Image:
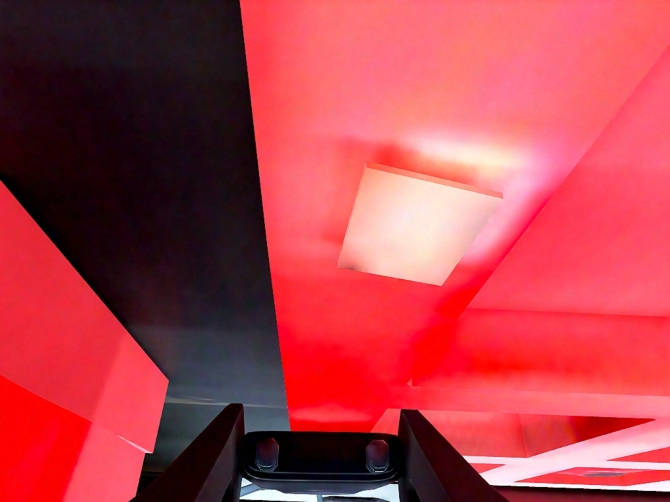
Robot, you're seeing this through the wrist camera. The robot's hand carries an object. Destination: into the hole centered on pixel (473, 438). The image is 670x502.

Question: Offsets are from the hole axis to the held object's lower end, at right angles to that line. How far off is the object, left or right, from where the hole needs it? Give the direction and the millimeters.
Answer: 35.2 mm left
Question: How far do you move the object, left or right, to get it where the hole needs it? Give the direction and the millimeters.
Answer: 35.2 mm right
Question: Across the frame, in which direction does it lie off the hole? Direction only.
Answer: left
